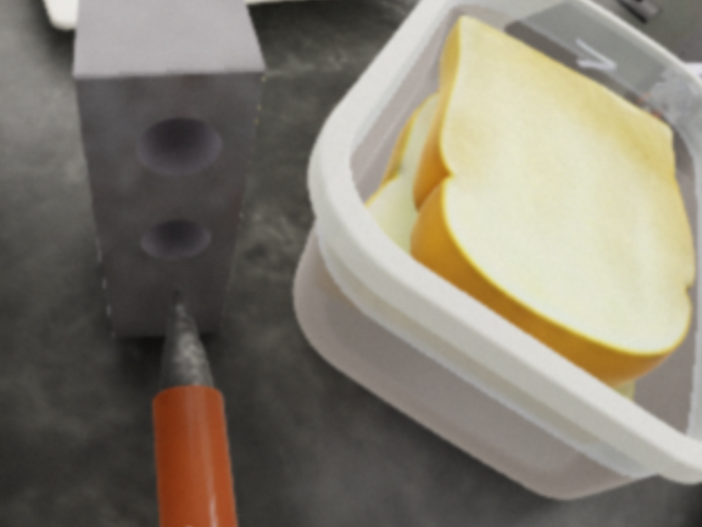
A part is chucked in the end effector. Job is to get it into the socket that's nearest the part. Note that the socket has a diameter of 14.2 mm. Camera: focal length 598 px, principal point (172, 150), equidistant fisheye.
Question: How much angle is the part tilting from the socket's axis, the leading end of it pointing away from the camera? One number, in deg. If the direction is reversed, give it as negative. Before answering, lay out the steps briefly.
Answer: If it were straight, the part would be seen about 61° from end-on
It's seen about 58° from end-on
Its back end leans 61 - 58 = 3° nearer to the camera, so its leading end points further from the camera
Answer: +3

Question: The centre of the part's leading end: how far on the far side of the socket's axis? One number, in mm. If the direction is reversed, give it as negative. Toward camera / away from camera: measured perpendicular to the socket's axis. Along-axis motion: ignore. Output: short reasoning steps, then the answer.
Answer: Leading end at (178, 290), socket at (176, 240)
Gap along the axis ≈ 11.5 mm
Pushed straight in, it lands at (173, 241)
Its miss has a component of 0.3 px further from the camera
Scale that way ≈ 2.7 px/mm
Offset = 0.3 / 2.7 = 0.1 mm
Answer: +0.1
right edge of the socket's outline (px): (211, 237)
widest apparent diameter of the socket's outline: 70 px
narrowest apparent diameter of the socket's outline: 39 px
